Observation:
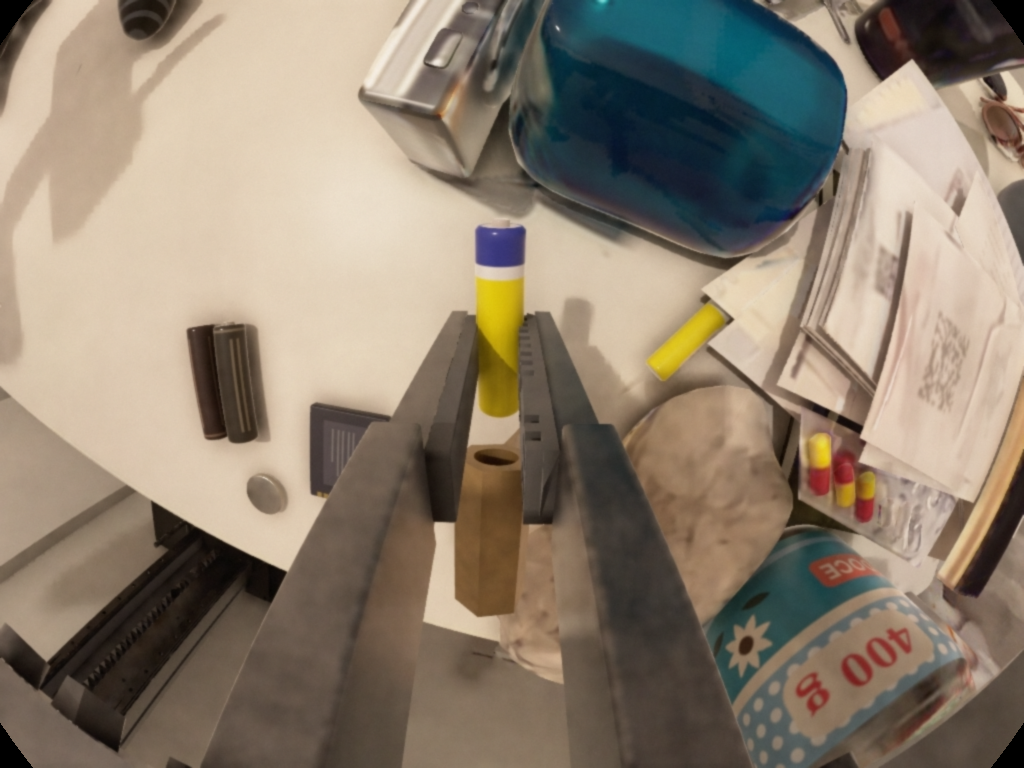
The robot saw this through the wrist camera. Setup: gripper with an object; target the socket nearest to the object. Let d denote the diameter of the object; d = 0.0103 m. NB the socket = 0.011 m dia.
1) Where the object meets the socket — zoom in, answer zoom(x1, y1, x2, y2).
zoom(370, 240, 620, 490)
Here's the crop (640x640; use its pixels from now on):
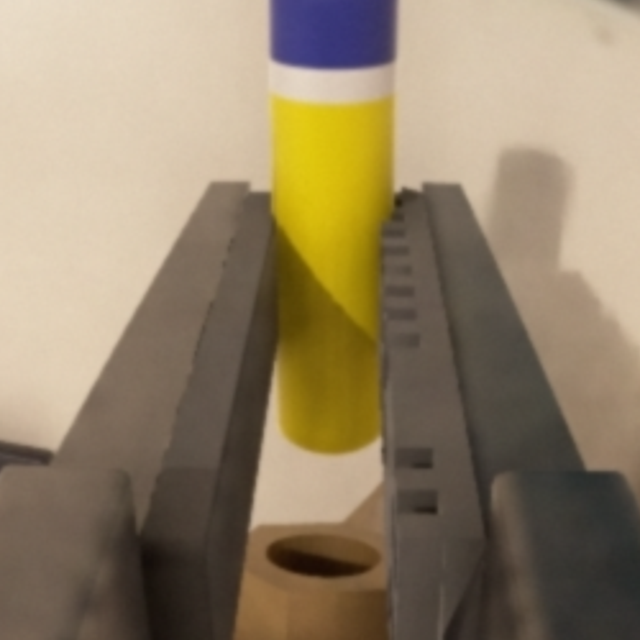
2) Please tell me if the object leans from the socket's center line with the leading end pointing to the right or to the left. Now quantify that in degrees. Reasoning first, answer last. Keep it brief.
Leading end at (332, 430)
30 mm back along its center line: (332, 118)
If it were straight, that would be at (350, 106)
The difference has a component of 16.5 px to the left
At about 11.69 px/mm, that's 16.5 / 11.69 = 1.4 mm
Its rear end leans asin(1.4 / 30) = 3° that way, so its leading end points to the right
Answer: Right, 3°
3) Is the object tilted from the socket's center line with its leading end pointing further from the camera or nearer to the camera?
Further
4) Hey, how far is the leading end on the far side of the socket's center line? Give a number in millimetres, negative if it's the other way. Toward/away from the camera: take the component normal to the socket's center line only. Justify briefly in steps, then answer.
Leading end at (332, 430), socket at (323, 554)
Gap along the axis ≈ 11.7 mm
Pushed straight in, it lands at (325, 546)
Its miss has a component of 8.5 px further from the camera
Scale that way ≈ 3.87 px/mm
Offset = 8.5 / 3.87 = 2.2 mm
Answer: +2.2
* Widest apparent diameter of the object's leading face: 110 px
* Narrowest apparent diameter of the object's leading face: 59 px
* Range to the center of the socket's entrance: 10.3 cm
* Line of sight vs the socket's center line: 68°
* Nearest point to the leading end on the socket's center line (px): (329, 436)
